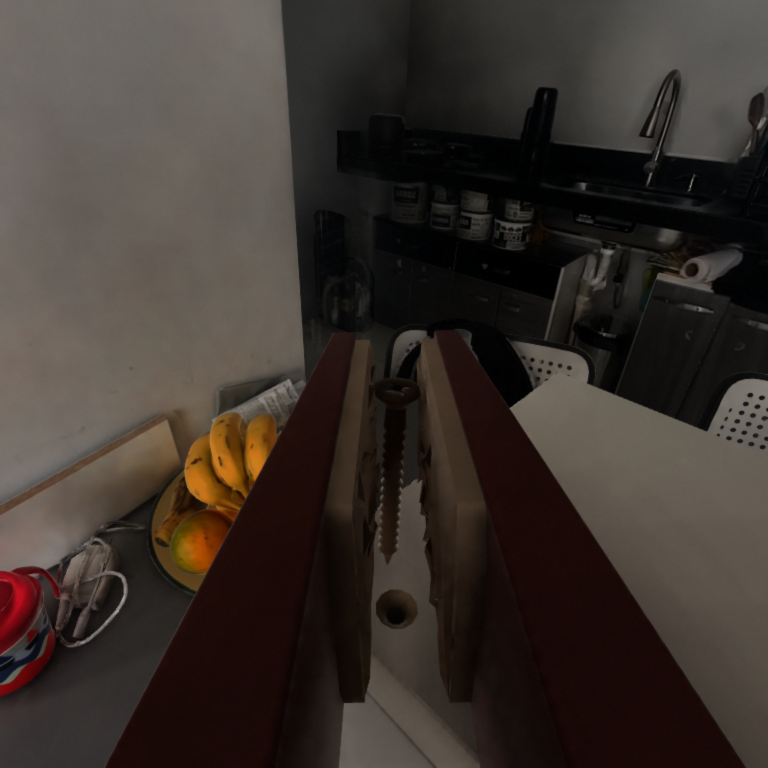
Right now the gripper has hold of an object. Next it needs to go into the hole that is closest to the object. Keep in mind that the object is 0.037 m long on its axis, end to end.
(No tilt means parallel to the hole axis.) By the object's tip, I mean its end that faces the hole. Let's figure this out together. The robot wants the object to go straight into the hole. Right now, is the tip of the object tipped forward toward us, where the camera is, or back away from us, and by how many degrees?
Forward toward us, 5 degrees.
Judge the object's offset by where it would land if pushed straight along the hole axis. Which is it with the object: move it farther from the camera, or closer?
Move it closer to the camera, 4 mm.
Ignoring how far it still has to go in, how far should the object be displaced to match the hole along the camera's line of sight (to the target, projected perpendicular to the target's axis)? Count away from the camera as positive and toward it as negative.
-4 mm
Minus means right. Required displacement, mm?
-2 mm
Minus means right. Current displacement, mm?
2 mm
